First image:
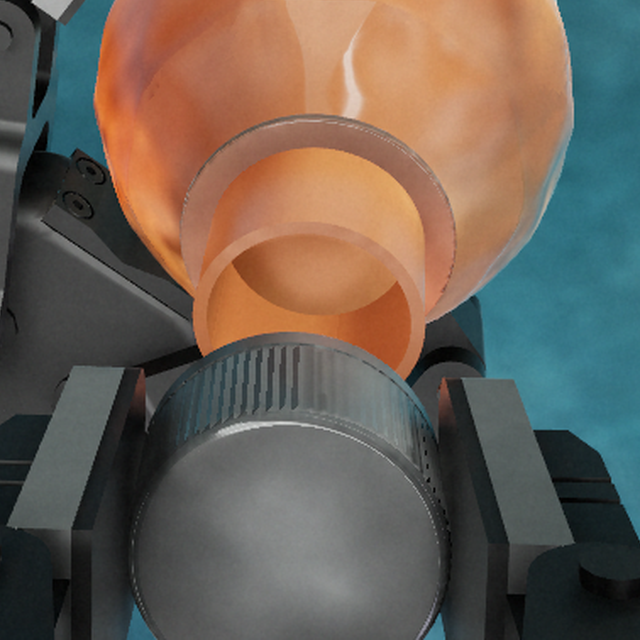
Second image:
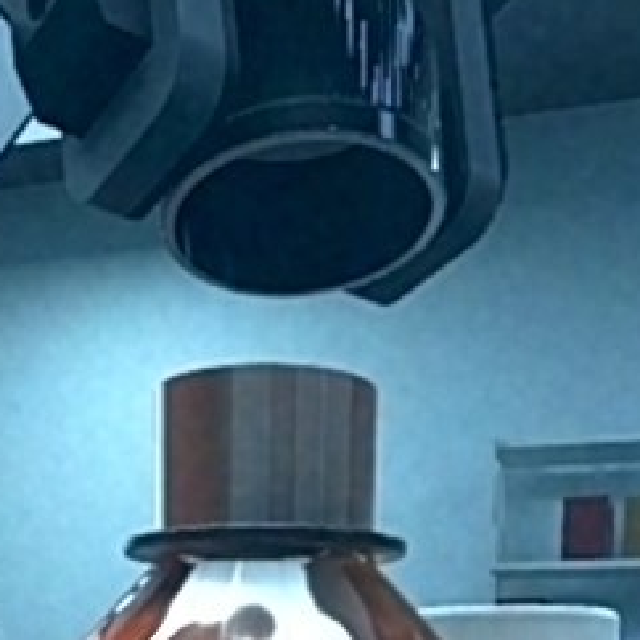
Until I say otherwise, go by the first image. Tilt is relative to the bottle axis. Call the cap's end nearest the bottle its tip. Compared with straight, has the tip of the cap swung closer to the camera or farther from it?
farther

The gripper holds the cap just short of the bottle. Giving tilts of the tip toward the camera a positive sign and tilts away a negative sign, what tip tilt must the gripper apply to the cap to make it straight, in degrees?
+11°

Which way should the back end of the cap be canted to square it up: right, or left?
It should be canted left.

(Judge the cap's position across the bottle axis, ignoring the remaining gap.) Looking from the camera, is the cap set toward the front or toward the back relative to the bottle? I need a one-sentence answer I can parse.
It is set toward the back.
